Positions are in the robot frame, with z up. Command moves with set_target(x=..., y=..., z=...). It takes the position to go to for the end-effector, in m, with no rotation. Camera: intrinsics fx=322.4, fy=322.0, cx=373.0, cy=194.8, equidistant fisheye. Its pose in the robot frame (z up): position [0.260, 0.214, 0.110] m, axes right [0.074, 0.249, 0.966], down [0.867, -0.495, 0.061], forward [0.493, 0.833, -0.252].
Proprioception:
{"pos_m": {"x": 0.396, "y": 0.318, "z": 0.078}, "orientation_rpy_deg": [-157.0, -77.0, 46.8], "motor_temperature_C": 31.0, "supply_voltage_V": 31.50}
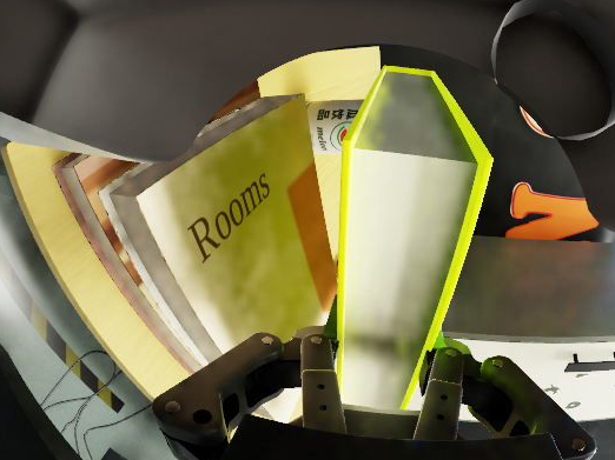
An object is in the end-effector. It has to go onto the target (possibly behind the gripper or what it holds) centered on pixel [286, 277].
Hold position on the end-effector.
set_target(x=0.396, y=0.318, z=0.078)
